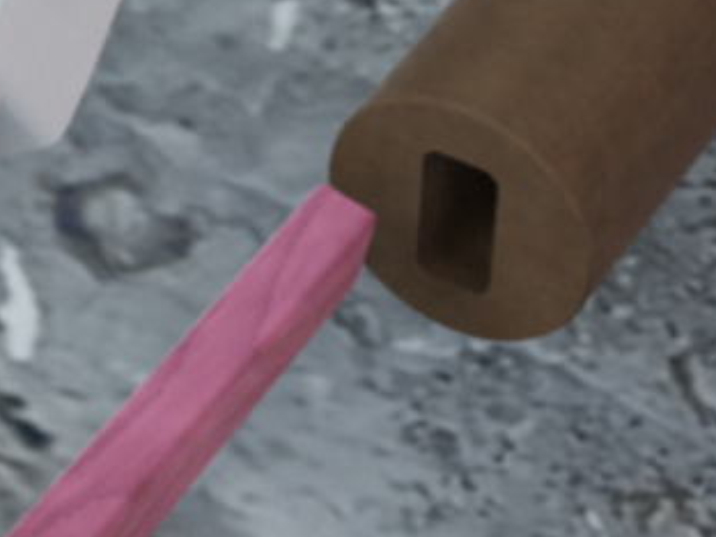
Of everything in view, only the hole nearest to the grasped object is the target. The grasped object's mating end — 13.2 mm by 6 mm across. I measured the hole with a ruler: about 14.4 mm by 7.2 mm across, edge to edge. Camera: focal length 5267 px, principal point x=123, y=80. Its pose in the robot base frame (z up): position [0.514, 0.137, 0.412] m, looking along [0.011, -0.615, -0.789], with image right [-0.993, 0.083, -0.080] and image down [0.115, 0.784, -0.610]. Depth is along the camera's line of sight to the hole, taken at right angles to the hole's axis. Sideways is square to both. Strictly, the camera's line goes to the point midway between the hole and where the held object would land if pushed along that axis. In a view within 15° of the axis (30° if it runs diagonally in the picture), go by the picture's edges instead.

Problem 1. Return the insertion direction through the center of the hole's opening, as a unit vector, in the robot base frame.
[-0.57, -0.79, -0.20]
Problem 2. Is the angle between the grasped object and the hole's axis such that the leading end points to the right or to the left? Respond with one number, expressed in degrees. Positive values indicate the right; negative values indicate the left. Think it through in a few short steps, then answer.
Leading end at x=340, y=229
30 mm back along its center line: x=157, y=445
If it were straight, that would be at x=158, y=445
The difference has a component of 0.9 px to the left
At about 12.37 px/mm, that's 0.9 / 12.37 = 0.1 mm
Its back end leans asin(0.1 / 30) = 0° that way
=> 0
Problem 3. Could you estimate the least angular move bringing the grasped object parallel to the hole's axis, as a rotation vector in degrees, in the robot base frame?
[0, 0, 0]
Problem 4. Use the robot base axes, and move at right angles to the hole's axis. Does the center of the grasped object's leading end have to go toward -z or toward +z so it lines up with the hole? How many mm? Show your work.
Move to the right ≈ 7.2 mm, along [-0.69, 0.60, -0.40]
Move further from the camera ≈ -0.3 mm, along [0.44, -0.09, -0.89]
z: 7.2 × -0.4 + -0.3 × -0.89 = -2.6 mm
=> -z, 2.6 mm
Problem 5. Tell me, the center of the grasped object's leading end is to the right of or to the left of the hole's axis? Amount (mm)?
left, 7.2 mm
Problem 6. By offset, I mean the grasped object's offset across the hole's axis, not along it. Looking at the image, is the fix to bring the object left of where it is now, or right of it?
The fix is to bring it right.
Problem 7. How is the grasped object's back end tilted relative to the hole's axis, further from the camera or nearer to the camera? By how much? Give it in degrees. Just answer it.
0 degrees
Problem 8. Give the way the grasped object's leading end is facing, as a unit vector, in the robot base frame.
[-0.57, -0.79, -0.20]
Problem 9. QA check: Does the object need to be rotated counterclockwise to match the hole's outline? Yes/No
Yes
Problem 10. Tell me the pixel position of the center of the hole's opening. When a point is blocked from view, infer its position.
x=456, y=223
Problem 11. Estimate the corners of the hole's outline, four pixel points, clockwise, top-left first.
x=424, y=146, x=499, y=176, x=488, y=299, x=415, y=268
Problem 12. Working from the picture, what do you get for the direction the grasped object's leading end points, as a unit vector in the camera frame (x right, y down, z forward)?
[0.52, -0.56, 0.64]
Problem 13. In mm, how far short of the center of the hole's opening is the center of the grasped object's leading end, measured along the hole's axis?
8.6 mm
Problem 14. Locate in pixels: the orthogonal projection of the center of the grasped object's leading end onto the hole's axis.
x=407, y=282
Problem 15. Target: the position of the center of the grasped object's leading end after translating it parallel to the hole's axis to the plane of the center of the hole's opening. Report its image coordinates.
x=390, y=170
